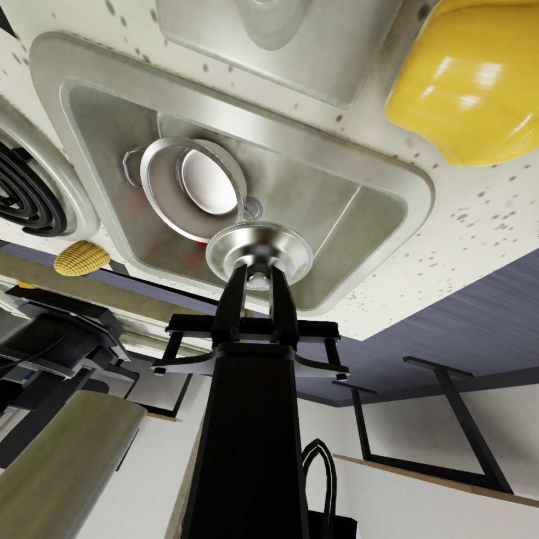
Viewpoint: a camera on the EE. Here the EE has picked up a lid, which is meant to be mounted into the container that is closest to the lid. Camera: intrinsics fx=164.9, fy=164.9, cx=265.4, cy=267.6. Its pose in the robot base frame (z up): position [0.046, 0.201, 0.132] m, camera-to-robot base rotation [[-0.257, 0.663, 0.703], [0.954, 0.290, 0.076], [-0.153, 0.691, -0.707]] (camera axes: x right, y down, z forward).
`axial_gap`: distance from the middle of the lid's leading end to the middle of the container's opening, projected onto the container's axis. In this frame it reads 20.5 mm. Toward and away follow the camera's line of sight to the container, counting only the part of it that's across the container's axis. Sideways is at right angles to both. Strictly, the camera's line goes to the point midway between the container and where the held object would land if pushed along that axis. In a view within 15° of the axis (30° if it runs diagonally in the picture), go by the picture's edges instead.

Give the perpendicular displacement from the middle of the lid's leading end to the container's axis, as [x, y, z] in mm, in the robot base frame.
[3.5, -28.4, 0.0]
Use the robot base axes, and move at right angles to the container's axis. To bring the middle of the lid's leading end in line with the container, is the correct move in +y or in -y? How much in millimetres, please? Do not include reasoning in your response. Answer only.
-y, 28.4 mm
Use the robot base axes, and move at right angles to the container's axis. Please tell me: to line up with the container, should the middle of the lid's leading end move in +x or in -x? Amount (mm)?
+x, 3.5 mm
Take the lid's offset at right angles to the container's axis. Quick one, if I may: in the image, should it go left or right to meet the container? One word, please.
left
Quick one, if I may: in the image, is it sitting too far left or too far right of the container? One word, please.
right
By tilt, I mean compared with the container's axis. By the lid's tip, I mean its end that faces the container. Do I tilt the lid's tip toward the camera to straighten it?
No.
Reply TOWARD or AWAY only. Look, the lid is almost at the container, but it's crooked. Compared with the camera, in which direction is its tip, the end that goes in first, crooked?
TOWARD
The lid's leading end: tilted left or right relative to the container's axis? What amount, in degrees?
left, 10°
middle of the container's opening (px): [234, 242]
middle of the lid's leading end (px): [259, 263]
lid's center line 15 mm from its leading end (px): [258, 277]
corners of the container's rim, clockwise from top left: [44, 67], [421, 203], [312, 314], [133, 263]
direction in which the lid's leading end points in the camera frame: [0.02, -0.80, 0.60]
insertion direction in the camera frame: [0.15, -0.69, 0.71]
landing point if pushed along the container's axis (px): [263, 248]
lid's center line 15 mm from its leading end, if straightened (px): [256, 275]
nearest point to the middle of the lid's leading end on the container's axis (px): [227, 256]
